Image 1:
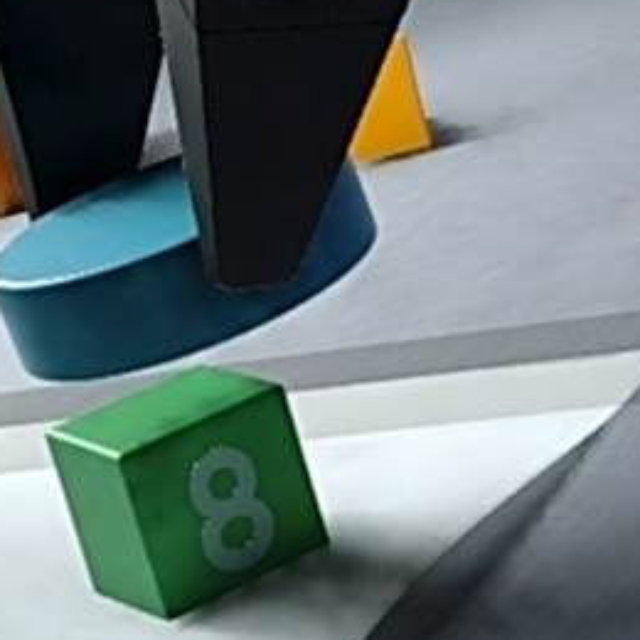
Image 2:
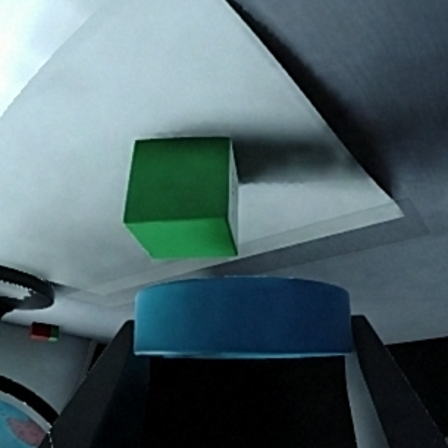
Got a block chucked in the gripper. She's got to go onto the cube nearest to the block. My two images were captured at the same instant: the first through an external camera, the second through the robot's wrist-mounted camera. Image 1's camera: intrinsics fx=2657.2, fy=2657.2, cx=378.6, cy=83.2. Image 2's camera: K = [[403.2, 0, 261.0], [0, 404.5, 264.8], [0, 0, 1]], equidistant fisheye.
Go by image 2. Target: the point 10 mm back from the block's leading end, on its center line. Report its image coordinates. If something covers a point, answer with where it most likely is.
[243, 339]
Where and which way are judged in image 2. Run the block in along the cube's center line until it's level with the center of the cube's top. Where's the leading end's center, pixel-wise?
[242, 234]
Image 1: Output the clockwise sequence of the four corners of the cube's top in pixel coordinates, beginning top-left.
[39, 431], [201, 360], [287, 381], [116, 457]
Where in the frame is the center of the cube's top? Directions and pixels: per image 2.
[184, 242]
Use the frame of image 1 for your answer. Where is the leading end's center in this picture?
[201, 297]
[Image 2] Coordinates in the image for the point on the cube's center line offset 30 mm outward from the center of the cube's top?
[180, 354]
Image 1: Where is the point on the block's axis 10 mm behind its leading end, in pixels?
[175, 230]
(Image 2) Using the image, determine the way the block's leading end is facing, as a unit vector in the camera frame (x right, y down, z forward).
[-0.01, -0.97, 0.24]
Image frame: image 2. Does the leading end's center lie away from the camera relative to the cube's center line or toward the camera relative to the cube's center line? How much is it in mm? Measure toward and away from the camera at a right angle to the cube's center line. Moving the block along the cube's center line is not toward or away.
toward, 6 mm
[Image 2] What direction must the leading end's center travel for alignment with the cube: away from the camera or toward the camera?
away
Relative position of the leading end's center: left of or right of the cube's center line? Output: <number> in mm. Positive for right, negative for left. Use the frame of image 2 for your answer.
+15
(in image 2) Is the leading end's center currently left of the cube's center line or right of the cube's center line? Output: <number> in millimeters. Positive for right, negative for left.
+15
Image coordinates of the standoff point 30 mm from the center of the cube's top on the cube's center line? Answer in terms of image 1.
[99, 207]
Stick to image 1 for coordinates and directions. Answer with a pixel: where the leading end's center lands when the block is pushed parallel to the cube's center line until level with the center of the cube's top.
[236, 410]
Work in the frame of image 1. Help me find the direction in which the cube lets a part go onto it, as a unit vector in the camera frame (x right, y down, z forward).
[0.27, 0.95, 0.18]
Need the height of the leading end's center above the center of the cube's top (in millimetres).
17 mm
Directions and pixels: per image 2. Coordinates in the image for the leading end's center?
[242, 297]
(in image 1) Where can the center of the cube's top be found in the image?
[161, 406]
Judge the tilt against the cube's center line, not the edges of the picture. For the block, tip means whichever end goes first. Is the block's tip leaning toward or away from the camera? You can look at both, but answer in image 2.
It's leaning toward the camera.
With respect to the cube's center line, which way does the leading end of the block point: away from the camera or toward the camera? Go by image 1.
away
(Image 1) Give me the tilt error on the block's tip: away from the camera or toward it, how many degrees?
Away from the camera, 2°
